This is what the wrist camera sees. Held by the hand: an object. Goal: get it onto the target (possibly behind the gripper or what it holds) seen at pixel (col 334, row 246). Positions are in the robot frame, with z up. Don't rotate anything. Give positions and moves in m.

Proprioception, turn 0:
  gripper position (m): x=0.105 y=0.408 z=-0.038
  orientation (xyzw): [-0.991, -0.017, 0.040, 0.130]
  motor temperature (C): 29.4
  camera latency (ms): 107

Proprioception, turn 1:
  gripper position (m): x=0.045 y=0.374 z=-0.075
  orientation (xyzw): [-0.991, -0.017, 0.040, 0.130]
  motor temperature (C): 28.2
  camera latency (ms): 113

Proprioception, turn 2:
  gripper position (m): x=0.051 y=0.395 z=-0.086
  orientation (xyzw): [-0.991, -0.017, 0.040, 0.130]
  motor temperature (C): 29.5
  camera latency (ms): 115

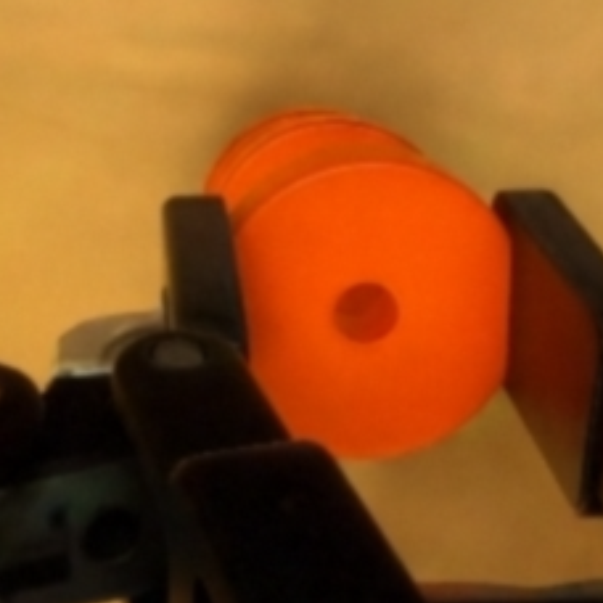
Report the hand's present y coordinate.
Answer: 0.395 m
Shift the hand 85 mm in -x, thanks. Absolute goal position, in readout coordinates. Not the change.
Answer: x=-0.034 y=0.395 z=-0.086
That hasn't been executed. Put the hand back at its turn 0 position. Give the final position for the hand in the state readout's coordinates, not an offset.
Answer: x=0.105 y=0.408 z=-0.038
